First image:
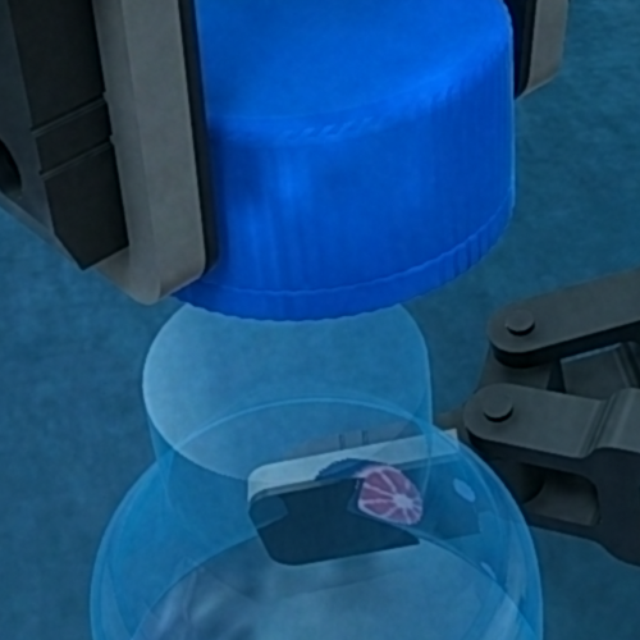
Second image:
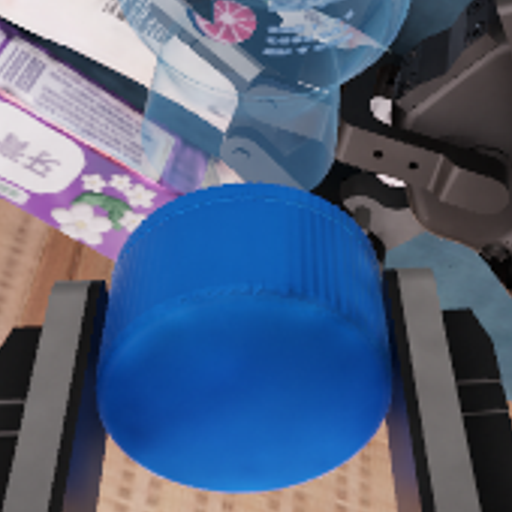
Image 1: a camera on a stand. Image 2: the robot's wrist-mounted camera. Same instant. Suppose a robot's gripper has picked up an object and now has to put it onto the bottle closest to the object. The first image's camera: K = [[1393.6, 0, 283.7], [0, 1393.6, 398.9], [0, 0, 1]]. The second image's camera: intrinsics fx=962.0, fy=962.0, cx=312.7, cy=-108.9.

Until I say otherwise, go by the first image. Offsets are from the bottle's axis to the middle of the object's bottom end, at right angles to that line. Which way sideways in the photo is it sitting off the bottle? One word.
right
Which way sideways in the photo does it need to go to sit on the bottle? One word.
left
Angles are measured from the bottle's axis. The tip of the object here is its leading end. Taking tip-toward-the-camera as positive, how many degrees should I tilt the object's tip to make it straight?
-10.1 degrees
